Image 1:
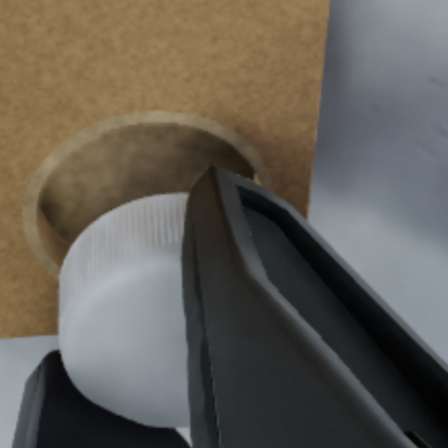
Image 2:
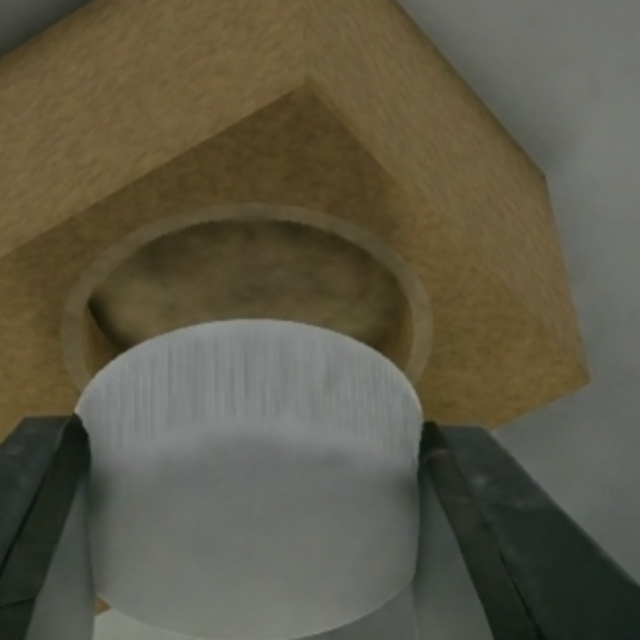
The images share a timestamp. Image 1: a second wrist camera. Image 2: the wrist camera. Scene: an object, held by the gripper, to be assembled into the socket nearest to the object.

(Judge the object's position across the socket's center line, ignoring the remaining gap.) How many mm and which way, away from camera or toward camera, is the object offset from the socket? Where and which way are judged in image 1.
1 mm away from the camera.
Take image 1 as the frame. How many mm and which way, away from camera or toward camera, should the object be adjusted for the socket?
1 mm toward the camera.
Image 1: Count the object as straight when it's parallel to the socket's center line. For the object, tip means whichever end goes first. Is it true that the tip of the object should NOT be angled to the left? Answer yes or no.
no
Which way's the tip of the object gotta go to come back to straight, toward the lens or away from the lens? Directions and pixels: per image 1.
Toward
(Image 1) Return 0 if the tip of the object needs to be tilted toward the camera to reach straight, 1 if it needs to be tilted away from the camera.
0
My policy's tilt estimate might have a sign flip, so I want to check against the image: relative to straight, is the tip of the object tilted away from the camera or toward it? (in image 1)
The tip is tilted away from the camera.
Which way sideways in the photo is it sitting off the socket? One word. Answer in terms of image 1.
right
